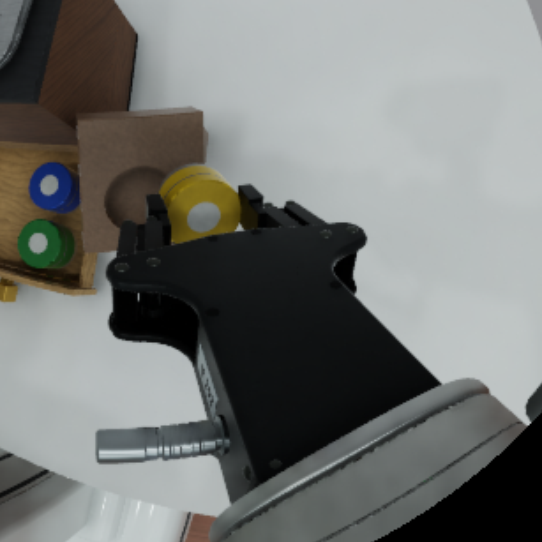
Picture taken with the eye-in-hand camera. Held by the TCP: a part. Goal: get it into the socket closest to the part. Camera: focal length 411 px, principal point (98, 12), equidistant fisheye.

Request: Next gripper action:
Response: Tilt the part's back end 5° right and 3° up in the image, pivoting on its leading end. Move the part 21 mm left and 12 mm down in the image. Then guide it straight in.
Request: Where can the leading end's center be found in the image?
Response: (192, 196)
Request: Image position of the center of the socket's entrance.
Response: (141, 200)
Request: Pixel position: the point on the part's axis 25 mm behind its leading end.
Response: (202, 215)
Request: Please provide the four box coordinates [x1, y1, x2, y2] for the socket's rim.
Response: [104, 166, 176, 233]
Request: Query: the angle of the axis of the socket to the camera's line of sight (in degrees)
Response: 23°
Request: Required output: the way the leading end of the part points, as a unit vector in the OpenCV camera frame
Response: [0.01, 0.05, 1.00]
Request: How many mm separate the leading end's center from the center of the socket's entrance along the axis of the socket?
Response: Can't tell exactly from this far: roughly 26 to 53 mm. A closer look would help.
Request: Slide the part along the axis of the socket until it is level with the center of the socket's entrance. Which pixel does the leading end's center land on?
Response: (176, 179)
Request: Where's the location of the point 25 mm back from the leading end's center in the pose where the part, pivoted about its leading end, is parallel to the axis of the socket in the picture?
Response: (207, 212)
